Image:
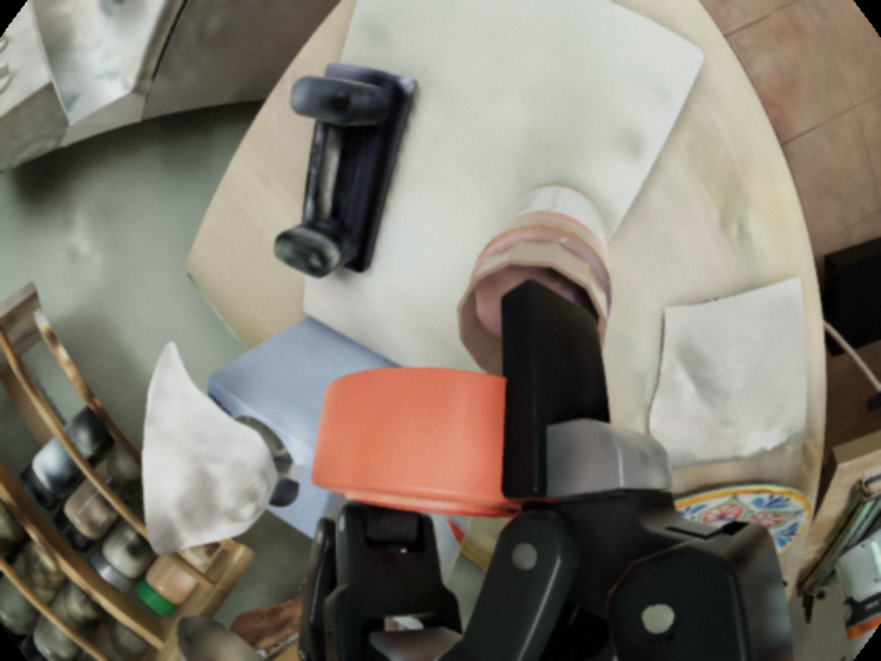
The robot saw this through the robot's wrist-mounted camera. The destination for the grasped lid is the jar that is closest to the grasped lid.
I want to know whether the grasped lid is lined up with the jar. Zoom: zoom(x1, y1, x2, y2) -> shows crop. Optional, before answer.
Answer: zoom(240, 131, 770, 661)
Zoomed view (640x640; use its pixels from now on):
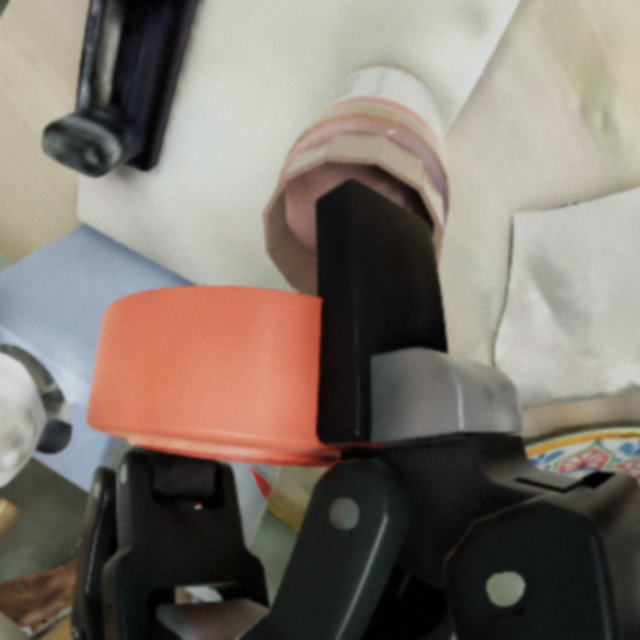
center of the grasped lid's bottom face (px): x=250, y=346
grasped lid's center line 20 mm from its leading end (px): x=239, y=453
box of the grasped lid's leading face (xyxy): [103, 284, 402, 379]
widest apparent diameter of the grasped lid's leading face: 300 px
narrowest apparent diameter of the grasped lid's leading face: 92 px
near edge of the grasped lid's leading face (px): x=285, y=289
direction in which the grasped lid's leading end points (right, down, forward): [0.10, -0.86, 0.50]
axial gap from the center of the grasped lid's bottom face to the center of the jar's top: 44 mm
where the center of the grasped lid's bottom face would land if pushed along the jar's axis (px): x=307, y=226

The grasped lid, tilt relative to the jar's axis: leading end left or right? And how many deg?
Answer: left, 17°

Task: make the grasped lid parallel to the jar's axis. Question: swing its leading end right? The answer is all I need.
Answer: yes

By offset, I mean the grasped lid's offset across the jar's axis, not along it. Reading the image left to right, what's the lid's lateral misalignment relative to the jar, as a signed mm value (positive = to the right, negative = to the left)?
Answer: -12 mm

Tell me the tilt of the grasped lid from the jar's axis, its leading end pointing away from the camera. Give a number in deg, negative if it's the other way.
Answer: -23

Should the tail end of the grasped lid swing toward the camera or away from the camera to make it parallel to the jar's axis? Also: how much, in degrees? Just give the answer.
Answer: toward, 23°
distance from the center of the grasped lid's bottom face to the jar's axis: 12 mm
